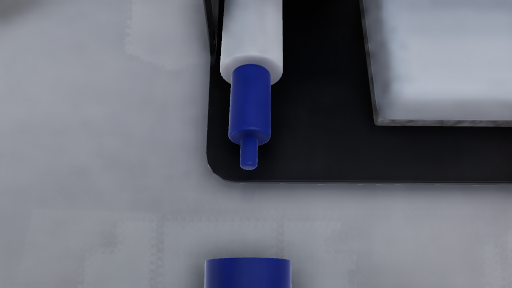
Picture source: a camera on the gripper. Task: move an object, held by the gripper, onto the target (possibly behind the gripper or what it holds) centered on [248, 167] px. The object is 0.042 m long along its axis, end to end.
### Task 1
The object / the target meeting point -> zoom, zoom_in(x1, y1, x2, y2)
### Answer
zoom_in(130, 68, 350, 288)
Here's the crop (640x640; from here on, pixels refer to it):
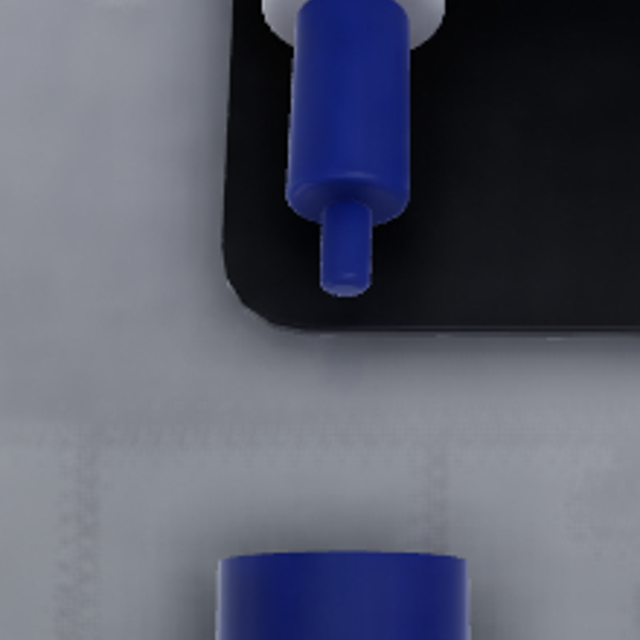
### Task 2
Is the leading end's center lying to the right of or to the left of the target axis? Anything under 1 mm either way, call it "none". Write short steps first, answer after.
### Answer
Leading end at (343, 562), target at (344, 290)
Gap along the axis ≈ 23.0 mm
Pushed straight on, it lands at (347, 277)
Its miss has a component of 2.0 px to the right
Scale that way ≈ 11.76 px/mm
Offset = 2.0 / 11.76 = 0.2 mm
Answer: none
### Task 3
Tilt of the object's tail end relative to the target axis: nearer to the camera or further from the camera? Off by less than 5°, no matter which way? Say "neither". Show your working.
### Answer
If it were straight, the object would be seen about 84° from end-on
It's seen about 85° from end-on
Its tail end leans 85 - 84 = 1° further from the camera, so its leading end points nearer to the camera
Answer: neither
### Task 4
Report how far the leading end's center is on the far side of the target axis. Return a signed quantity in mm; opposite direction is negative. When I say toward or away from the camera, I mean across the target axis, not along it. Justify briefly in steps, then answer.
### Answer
Leading end at (343, 562), target at (344, 290)
Gap along the axis ≈ 23.0 mm
Pushed straight on, it lands at (347, 277)
Its miss has a component of 13.1 px nearer to the camera
Scale that way ≈ 3.97 px/mm
Offset = 13.1 / 3.97 = 3.3 mm
Answer: -3.3
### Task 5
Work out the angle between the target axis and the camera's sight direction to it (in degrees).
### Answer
71
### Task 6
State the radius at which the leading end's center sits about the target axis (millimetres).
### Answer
3.3
